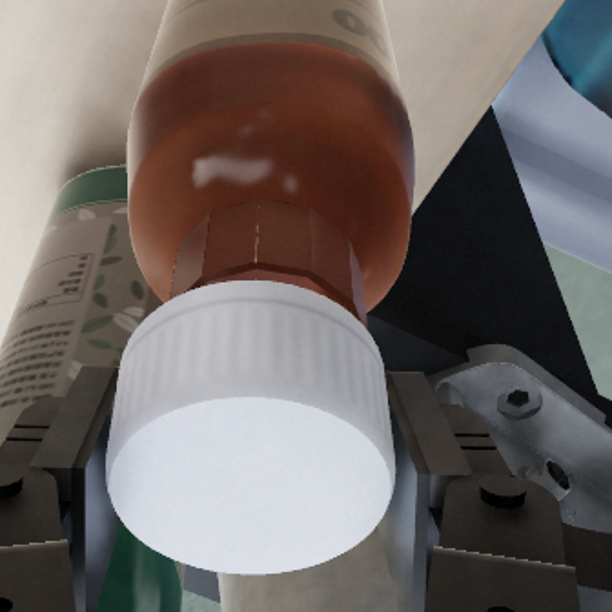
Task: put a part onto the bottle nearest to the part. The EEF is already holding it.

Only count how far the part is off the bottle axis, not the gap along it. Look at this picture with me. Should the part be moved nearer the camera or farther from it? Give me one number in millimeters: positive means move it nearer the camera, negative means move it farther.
-3.9 mm
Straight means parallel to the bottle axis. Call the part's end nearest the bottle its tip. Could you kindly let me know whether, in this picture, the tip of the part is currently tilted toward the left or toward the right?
The tip is tilted toward the left.
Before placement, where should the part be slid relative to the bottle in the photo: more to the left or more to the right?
It should be slid more to the right.
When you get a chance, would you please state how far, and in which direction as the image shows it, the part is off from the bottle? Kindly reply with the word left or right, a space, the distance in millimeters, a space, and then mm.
left 1.6 mm
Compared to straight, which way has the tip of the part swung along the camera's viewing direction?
Toward the camera
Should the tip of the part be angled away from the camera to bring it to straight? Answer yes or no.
yes
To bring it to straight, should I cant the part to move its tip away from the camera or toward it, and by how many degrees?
Tip away from the camera, 4°
